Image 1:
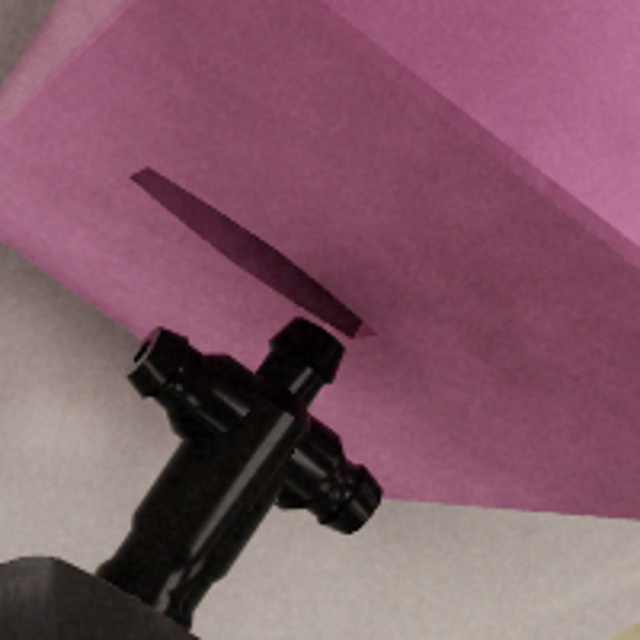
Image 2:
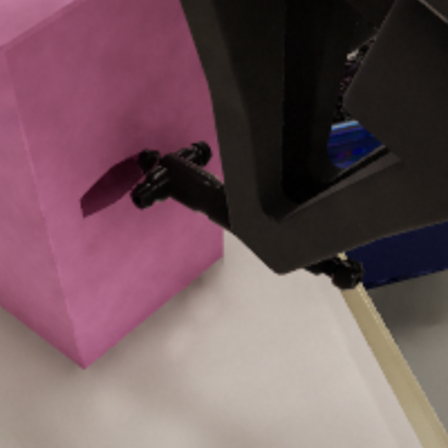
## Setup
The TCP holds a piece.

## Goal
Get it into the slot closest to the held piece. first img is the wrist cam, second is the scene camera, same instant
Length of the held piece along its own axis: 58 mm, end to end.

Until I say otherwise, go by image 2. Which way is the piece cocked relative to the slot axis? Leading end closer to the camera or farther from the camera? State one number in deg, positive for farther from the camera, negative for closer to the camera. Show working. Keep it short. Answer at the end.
If it were straight, the piece would be seen about 52° from end-on
It's seen about 53° from end-on
Its tail end leans 53 - 52 = 1° farther from the camera, so its leading end points closer to the camera
So: -1

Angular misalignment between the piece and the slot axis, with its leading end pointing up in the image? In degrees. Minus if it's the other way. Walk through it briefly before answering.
Leading end at (143, 159)
50 mm back along its center line: (323, 260)
If it were straight, that would be at (326, 253)
The difference has a component of 8.1 px down in the image
At about 5.6 px/mm, that's 8.1 / 5.6 = 1.4 mm
Its tail end leans asin(1.4 / 50) = 2° that way, so its leading end points up in the image
So: 2

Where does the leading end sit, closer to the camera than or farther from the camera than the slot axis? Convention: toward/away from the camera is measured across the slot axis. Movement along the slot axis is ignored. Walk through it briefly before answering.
Image 2: leading end at (143, 159), slot at (116, 183)
Image 1: leading end at (318, 334), slot at (253, 256)
Let g be the gap along the axis, d the offset away from image 2's camera, and s the offset downward in image 2
s ≈ -7.4 mm
In image 2 it looks 3.3 mm out along the axis: 0.77 g + 0.63 d + 0.02 s = 3.3
In image 1 it looks 2.3 mm out along the axis: 0.96 g + 0.25 d + 0.13 s = 2.3
Solving: g = 2.9 mm, d = 1.9 mm
So: Farther
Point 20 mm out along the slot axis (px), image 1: (113, 475)
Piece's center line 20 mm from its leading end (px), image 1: (171, 556)
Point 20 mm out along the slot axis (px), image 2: (178, 218)
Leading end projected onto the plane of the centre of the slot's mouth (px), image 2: (134, 154)
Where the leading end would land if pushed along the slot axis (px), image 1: (340, 301)
